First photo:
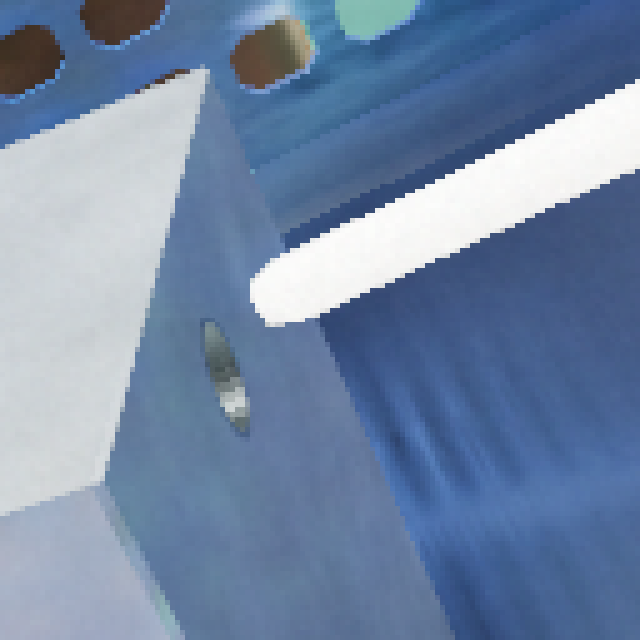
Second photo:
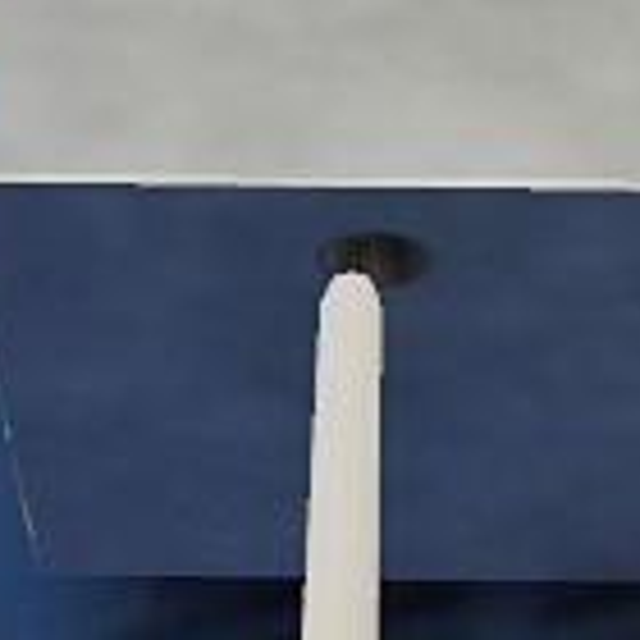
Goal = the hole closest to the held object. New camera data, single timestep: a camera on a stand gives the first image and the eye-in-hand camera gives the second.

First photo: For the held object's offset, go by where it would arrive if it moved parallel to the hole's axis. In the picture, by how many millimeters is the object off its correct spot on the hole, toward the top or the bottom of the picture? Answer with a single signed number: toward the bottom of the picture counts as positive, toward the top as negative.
-4.1 mm

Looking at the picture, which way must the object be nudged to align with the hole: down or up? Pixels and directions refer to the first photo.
Down

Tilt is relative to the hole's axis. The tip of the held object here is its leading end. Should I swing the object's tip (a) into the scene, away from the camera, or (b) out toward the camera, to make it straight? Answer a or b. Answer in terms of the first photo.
b

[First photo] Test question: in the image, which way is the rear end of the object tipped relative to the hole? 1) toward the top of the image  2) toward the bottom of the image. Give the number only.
1

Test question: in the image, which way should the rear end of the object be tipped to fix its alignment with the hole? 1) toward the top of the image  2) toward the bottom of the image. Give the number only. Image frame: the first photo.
2

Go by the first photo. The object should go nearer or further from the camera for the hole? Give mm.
Further, 3.8 mm.

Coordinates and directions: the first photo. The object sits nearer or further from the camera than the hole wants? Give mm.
Nearer, 3.8 mm.
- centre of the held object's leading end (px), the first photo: (261, 303)
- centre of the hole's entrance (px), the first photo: (226, 377)
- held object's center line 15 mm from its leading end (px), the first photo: (458, 209)
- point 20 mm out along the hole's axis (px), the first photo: (491, 286)
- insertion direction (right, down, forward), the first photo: [-0.90, 0.28, 0.34]
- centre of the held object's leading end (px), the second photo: (351, 285)
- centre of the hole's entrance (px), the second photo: (375, 260)
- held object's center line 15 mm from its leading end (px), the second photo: (345, 464)
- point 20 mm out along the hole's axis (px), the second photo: (372, 507)
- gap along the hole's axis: 5.1 mm
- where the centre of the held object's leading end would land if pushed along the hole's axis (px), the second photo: (352, 226)
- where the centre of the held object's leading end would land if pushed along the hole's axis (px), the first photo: (195, 326)

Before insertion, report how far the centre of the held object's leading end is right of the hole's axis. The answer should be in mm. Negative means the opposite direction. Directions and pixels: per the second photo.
-1.9

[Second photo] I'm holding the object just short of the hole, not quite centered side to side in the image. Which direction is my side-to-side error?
Leftward.
